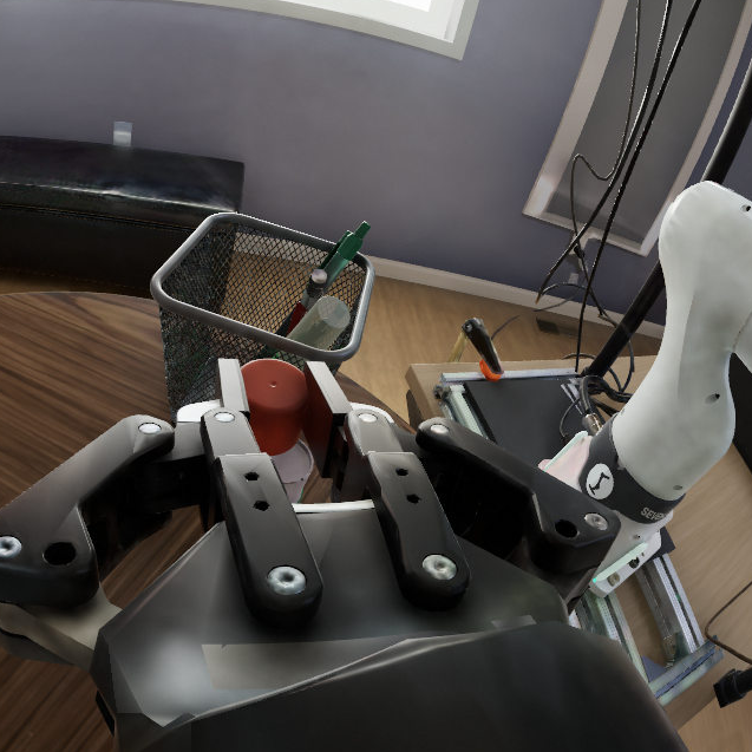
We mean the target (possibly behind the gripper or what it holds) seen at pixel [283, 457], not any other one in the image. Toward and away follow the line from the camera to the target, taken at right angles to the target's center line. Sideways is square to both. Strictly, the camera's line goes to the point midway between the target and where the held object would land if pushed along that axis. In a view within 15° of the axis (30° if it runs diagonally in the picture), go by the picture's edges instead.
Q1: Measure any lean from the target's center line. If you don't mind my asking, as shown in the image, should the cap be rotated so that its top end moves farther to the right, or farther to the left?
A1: Its top end should move 4° farther to the right.
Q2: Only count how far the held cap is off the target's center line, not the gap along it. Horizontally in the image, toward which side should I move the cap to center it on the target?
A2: The right.
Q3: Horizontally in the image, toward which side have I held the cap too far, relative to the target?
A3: The left.
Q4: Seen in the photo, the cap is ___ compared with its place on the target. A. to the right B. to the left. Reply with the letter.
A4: B
